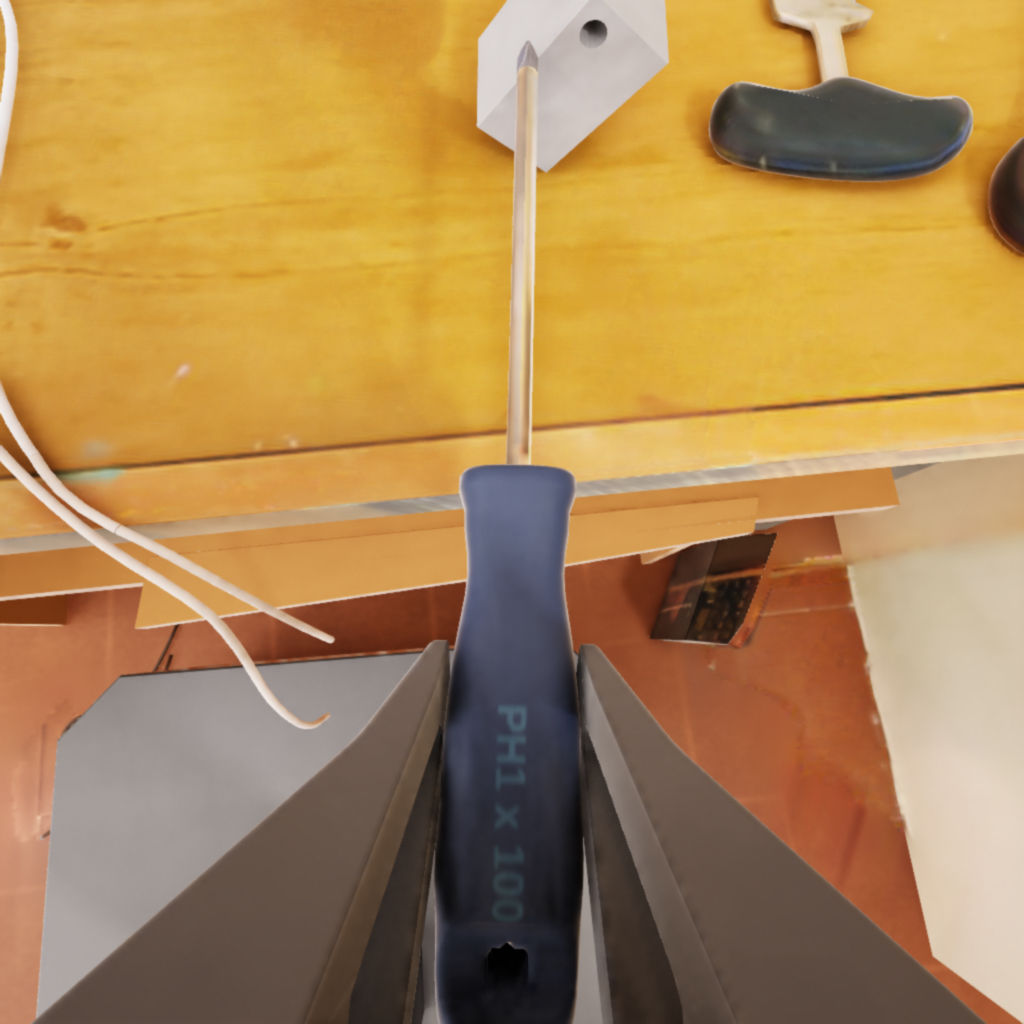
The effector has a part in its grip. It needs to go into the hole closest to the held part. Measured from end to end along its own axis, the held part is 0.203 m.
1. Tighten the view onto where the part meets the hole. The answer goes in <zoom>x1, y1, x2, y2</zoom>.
<zoom>450, 0, 670, 220</zoom>
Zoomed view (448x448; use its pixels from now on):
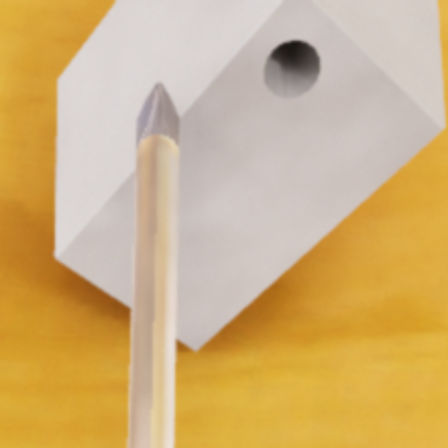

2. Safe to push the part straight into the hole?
Not yet. Move the part 15.3 mm to the right and 1.9 mm away from the viewer. Then guide it straight in.
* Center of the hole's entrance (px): (291, 70)
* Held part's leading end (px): (159, 83)
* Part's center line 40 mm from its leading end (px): (152, 384)
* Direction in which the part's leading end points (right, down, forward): [0.03, -0.98, 0.20]
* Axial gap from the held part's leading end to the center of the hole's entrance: 2.4 mm
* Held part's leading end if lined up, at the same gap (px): (292, 87)
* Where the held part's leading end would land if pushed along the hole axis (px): (159, 66)
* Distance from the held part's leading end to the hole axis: 15.5 mm
